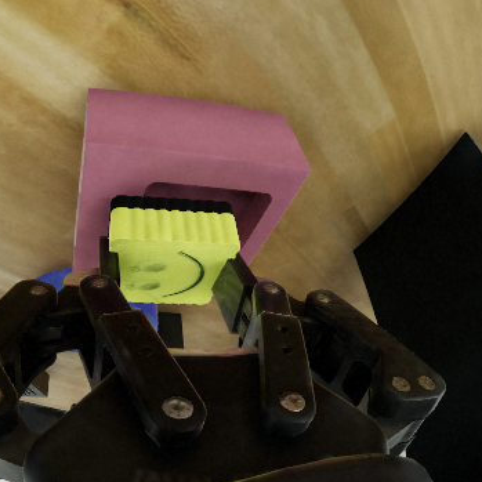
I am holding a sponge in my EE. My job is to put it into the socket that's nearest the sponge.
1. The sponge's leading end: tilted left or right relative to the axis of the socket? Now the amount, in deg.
Right, 1°
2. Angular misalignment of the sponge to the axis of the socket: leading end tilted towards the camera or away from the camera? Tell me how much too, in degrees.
0°
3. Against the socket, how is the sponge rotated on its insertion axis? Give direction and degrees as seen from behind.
Anticlockwise 4°
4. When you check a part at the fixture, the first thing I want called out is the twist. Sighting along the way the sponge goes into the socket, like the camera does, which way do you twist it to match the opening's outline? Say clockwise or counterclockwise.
clockwise
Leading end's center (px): [164, 235]
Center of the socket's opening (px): [195, 230]
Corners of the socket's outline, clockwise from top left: [147, 180], [275, 194], [229, 267], [124, 261]
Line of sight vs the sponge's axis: 54°
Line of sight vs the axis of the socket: 53°
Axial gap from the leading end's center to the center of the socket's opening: 1.4 mm
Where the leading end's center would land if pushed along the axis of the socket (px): [163, 232]
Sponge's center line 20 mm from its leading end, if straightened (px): [168, 273]
